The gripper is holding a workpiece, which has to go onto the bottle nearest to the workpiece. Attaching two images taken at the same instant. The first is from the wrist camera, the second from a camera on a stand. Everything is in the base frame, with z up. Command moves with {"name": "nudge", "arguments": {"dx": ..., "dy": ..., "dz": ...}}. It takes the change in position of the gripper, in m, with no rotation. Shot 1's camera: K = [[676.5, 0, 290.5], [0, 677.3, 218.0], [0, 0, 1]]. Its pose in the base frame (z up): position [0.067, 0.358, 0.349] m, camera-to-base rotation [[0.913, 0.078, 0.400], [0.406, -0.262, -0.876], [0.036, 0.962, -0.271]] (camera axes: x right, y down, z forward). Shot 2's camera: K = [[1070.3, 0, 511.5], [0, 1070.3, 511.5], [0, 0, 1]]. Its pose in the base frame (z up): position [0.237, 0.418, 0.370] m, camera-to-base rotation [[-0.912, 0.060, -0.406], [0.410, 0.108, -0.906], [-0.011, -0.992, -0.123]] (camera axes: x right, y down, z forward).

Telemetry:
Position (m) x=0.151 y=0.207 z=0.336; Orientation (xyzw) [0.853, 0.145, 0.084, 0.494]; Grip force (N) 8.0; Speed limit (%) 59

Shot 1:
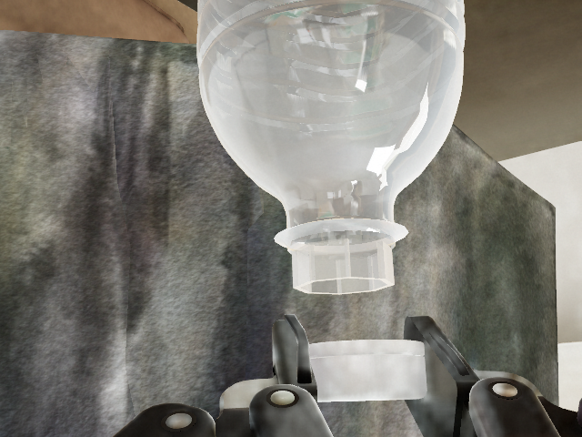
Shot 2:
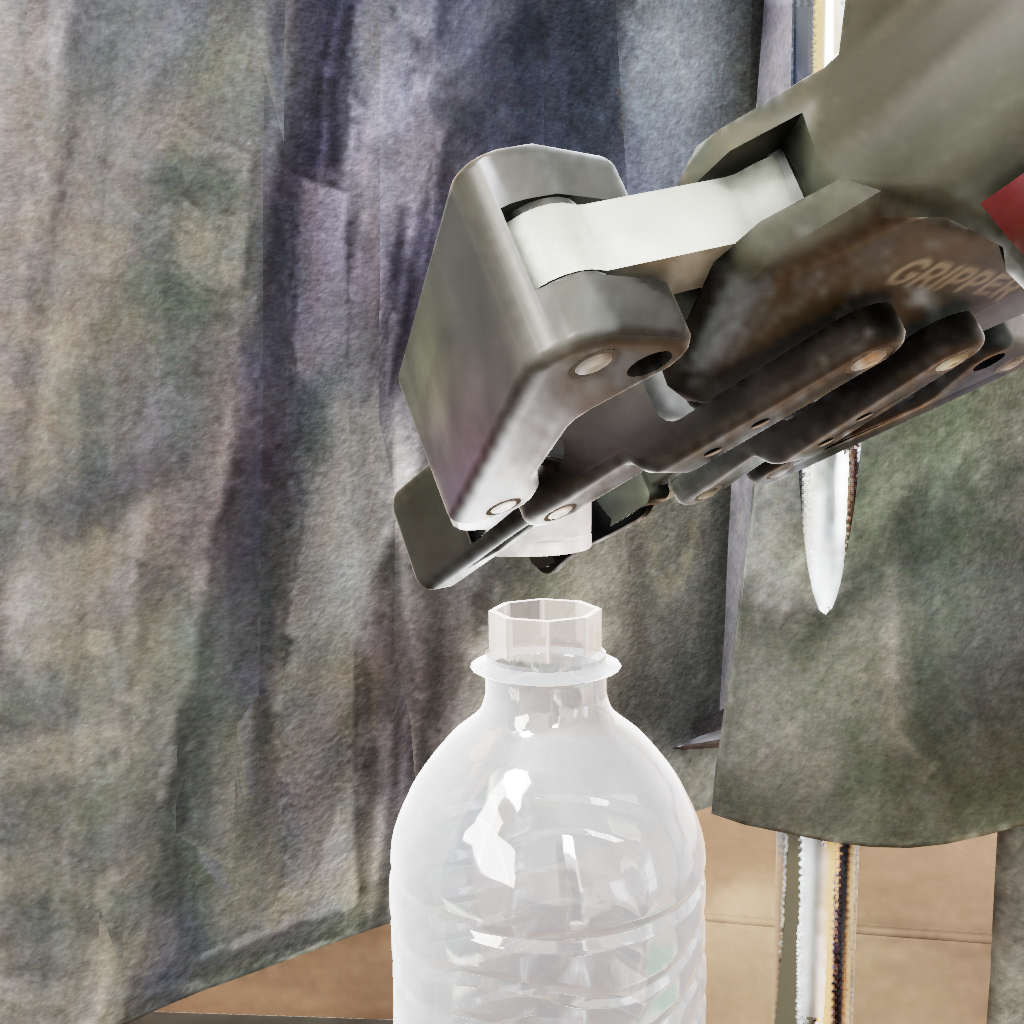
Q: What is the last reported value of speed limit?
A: 59%

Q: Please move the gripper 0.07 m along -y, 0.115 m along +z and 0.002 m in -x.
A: {"name": "nudge", "arguments": {"dx": -0.002, "dy": -0.070, "dz": 0.115}}
